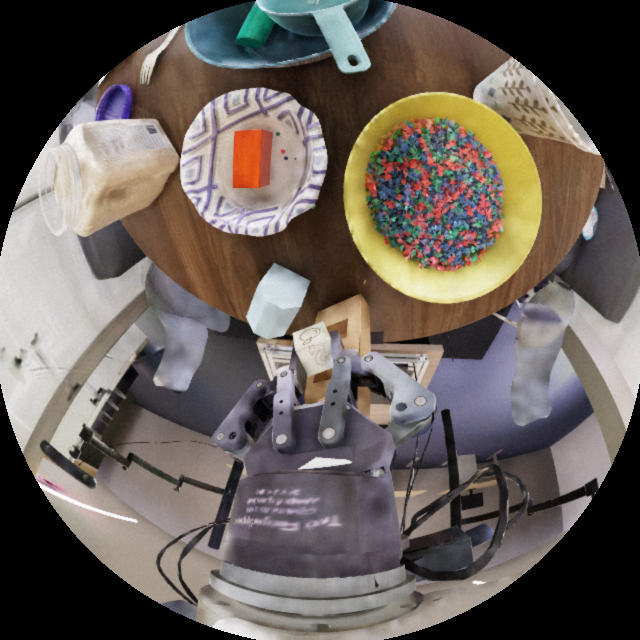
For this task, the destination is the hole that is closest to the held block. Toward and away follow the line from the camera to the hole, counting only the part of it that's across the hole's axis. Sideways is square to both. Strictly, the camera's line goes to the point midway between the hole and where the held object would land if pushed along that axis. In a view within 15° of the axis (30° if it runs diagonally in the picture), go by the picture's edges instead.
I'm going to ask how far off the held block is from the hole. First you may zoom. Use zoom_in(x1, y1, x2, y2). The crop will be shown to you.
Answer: zoom_in(260, 310, 360, 410)
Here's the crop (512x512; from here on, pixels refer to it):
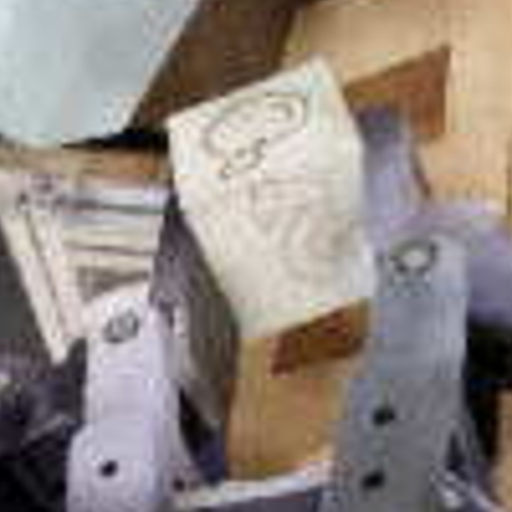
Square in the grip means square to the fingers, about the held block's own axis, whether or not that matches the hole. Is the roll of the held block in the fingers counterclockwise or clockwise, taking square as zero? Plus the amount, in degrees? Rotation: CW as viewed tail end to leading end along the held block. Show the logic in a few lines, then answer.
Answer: Across its leading end, its midline runs from (235, 291) to (392, 231)
Square in the fingers, that would run from (234, 281) to (395, 241)
So it's rolled about 11° counterclockwise
=> 11° counterclockwise
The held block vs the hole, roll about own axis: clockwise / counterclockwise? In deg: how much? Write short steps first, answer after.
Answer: Across its leading end, its midline runs from (235, 291) to (392, 231)
Matched to the hole, that would run from (237, 269) to (394, 252)
So it's rolled about 23° counterclockwise
=> 23° counterclockwise
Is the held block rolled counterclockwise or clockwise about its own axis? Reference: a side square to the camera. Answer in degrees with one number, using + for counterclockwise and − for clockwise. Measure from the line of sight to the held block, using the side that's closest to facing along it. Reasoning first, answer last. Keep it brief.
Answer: Across its leading end, its midline runs from (235, 291) to (392, 231)
Square to the camera, that would run from (236, 294) to (391, 228)
So it's rolled about 4° clockwise
=> -4
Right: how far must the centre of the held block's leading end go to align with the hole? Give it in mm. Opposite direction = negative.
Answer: 2.2
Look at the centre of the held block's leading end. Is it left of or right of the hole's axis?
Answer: left
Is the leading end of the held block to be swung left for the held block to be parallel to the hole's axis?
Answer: no
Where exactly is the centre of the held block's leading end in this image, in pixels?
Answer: (313, 262)
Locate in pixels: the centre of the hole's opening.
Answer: (355, 289)
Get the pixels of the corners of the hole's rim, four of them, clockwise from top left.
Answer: (297, 248), (436, 203), (422, 337), (270, 376)
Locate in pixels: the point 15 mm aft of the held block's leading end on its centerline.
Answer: (285, 197)
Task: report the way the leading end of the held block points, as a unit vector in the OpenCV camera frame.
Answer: [0.32, 0.83, 0.46]
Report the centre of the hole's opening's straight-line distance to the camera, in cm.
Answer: 21.1 cm
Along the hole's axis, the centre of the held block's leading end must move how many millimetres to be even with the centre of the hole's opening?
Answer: 11.7 mm
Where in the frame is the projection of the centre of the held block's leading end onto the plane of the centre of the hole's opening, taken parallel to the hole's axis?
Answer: (348, 300)
